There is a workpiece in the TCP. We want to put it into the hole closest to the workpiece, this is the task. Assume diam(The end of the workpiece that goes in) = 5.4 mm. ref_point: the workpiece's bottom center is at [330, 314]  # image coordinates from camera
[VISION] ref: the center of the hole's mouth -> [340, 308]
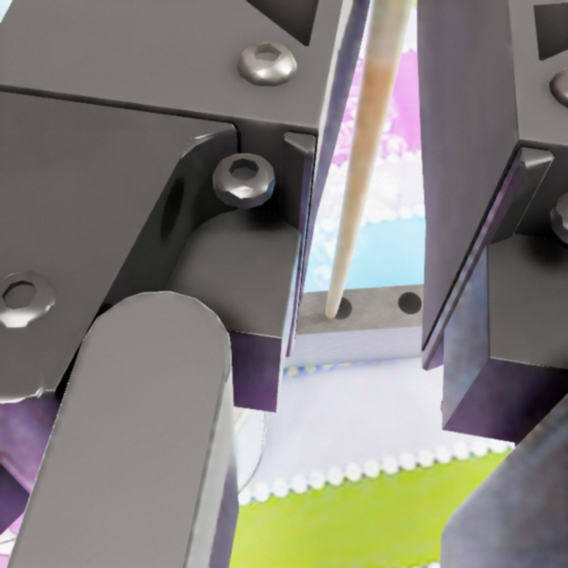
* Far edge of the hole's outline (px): [342, 297]
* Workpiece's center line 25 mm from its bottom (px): [333, 298]
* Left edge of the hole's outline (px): [328, 305]
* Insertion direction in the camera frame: [-0.01, 0.40, 0.92]
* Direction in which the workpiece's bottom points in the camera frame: [0.02, 0.30, 0.95]
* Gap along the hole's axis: 1.5 mm
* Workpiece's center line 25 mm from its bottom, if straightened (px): [335, 292]

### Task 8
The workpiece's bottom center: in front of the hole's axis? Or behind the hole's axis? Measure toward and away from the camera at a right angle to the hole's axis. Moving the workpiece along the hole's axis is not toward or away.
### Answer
In front

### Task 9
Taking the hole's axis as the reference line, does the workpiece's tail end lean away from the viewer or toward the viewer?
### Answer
Toward

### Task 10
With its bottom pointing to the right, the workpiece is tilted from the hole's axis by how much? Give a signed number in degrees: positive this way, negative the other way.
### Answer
0
